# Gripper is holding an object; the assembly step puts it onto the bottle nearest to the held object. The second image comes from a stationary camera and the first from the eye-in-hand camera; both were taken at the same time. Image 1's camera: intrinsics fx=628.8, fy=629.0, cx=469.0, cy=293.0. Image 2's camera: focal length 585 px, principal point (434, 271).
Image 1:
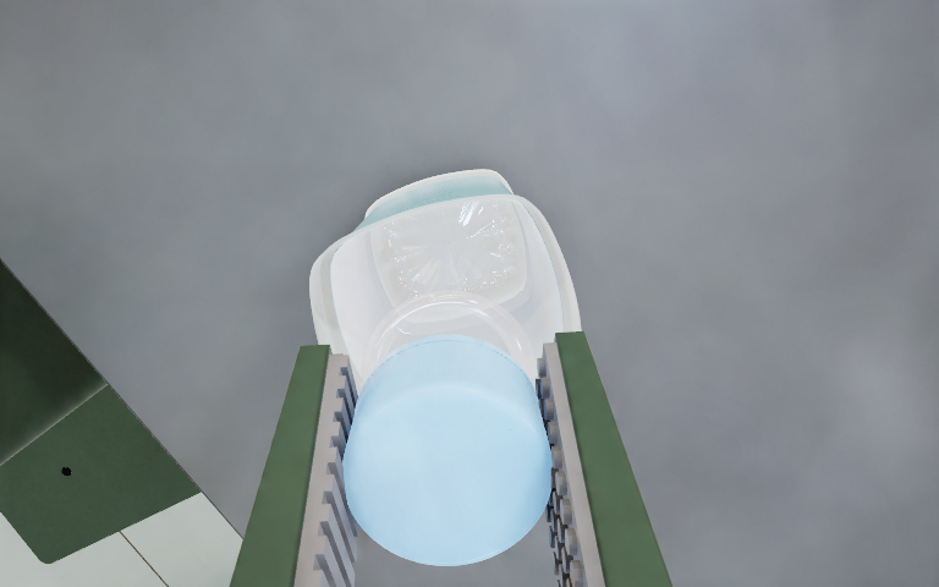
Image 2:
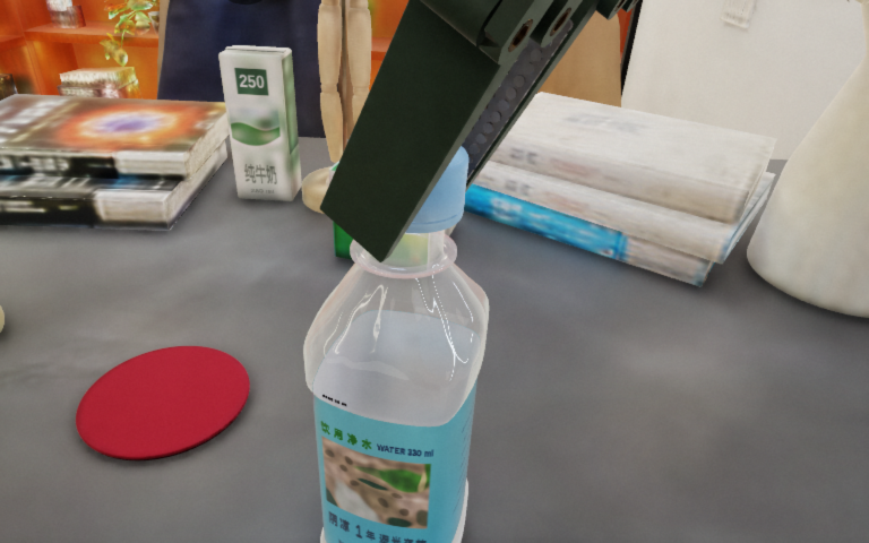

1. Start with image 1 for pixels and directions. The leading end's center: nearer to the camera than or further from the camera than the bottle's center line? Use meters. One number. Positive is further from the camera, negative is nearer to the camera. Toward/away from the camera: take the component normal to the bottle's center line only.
0.0023
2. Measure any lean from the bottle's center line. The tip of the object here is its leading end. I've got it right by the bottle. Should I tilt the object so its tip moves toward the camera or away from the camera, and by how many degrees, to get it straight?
Tip away from the camera, 3°
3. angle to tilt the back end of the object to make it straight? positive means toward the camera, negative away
+3°
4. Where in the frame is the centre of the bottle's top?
(449, 375)
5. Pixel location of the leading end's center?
(448, 418)
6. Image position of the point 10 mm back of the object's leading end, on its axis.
(448, 449)
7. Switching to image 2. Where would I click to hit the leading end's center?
(410, 208)
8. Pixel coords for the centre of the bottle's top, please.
(403, 246)
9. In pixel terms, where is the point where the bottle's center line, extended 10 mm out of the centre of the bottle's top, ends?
(404, 218)
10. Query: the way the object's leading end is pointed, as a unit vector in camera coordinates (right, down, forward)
[-0.09, 0.84, 0.54]
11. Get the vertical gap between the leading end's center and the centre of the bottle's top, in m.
0.0139 m
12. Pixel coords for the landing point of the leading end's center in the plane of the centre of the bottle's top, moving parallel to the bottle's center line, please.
(409, 249)
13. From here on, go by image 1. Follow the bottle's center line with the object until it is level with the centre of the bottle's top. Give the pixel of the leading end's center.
(448, 386)
